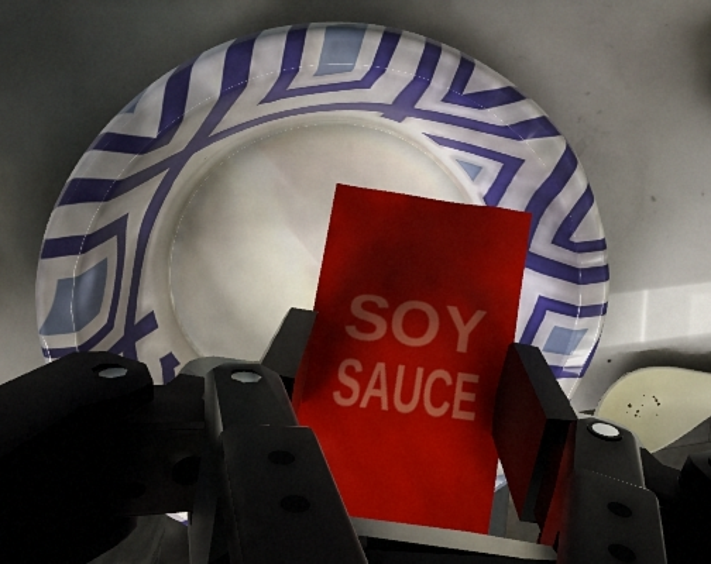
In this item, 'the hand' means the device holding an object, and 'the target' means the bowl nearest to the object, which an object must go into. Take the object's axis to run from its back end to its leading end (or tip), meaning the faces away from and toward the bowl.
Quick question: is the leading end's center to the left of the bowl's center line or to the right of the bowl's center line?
Right

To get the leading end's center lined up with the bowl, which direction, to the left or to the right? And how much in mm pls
Left, 12 mm

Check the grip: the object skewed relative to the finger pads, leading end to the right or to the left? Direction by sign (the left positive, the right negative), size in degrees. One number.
-0.3

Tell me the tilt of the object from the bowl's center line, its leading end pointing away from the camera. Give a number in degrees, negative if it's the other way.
31.5

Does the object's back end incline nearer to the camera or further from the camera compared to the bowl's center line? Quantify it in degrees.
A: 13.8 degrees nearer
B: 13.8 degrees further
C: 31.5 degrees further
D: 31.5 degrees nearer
D

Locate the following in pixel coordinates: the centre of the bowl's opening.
(341, 326)

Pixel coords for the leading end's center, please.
(405, 375)

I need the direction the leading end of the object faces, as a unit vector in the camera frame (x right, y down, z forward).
[-0.13, 0.19, 0.97]

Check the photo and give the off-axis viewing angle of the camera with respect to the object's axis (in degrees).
7.1 degrees

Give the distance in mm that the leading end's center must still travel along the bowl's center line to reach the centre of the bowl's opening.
31 mm

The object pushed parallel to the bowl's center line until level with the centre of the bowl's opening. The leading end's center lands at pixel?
(386, 320)
